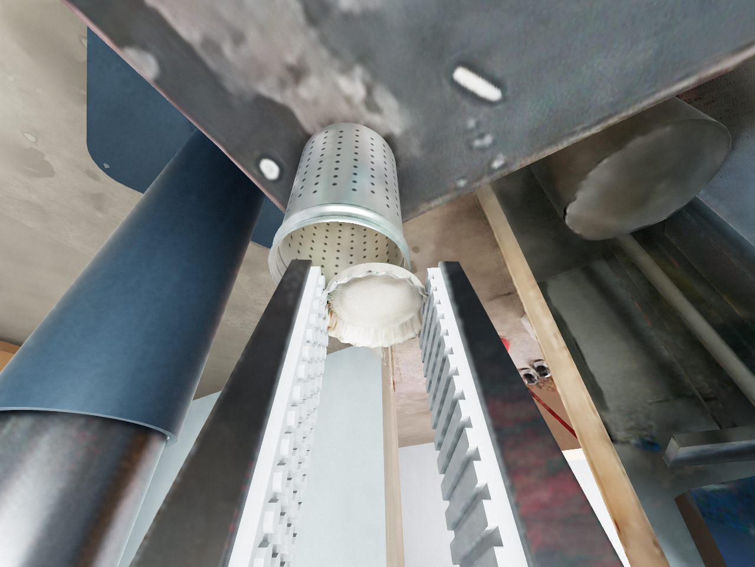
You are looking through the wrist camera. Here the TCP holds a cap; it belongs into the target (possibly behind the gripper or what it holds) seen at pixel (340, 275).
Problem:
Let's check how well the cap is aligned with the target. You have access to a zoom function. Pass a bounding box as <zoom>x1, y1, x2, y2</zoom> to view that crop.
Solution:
<zoom>200, 80, 550, 430</zoom>
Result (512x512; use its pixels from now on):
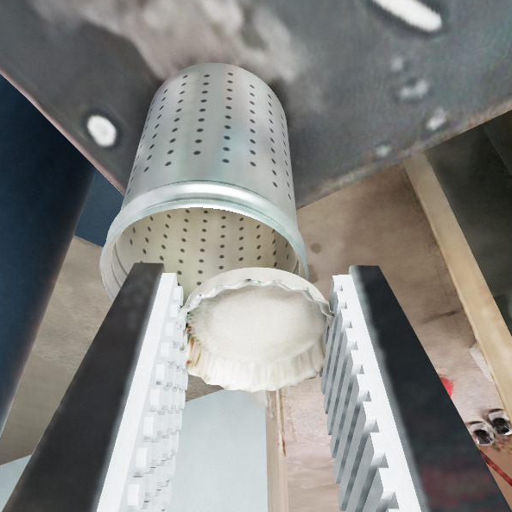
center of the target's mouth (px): (206,285)
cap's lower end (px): (255,317)
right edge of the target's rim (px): (305,289)
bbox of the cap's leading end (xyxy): [182, 263, 328, 360]
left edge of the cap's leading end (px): (182,314)
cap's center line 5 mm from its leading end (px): (256,340)
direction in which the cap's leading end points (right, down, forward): [-0.01, -0.72, 0.69]
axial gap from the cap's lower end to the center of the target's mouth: 7.4 mm
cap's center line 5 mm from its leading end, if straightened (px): (256,341)
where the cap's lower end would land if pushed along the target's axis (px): (255,285)
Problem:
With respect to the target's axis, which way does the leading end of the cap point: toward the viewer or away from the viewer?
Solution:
away
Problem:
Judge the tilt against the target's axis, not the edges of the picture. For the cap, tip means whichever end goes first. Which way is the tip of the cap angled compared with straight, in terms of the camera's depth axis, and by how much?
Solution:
Away from the camera, 4°
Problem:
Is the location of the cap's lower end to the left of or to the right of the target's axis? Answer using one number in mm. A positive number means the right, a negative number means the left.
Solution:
9.1
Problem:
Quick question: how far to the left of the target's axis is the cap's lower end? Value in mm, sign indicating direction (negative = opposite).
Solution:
-9.1
